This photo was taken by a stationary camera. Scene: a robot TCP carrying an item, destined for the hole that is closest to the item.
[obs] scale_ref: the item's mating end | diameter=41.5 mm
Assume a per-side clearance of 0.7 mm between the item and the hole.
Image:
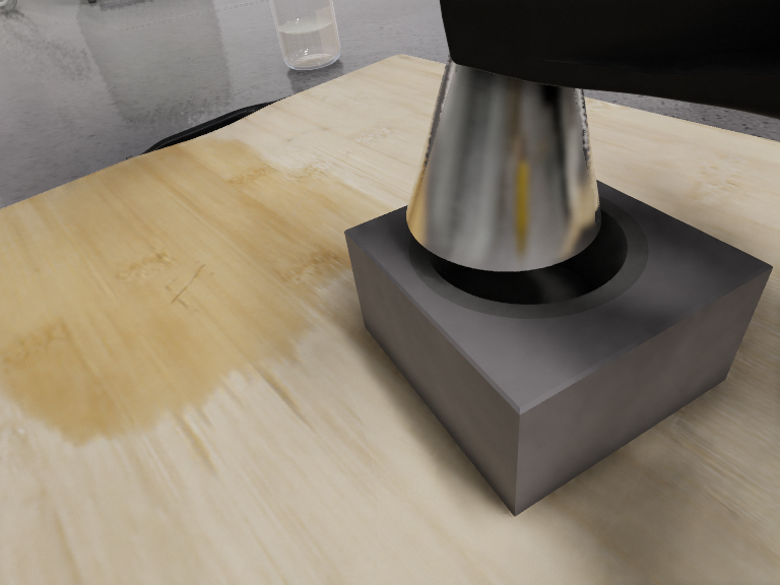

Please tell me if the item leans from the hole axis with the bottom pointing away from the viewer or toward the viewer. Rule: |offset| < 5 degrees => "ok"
ok
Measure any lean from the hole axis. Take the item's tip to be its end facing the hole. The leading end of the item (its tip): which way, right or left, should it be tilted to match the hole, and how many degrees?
Right, 2.8°
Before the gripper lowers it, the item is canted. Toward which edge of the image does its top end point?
Right
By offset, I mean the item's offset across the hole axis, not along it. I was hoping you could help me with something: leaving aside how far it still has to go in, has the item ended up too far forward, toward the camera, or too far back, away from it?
back
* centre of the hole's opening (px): (522, 239)
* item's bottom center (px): (500, 211)
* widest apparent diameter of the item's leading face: 195 px
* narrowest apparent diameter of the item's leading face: 107 px
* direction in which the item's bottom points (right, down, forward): [0.08, 0.74, 0.67]
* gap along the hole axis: 6 mm
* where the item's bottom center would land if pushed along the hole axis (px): (500, 233)
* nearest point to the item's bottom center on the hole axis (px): (523, 216)
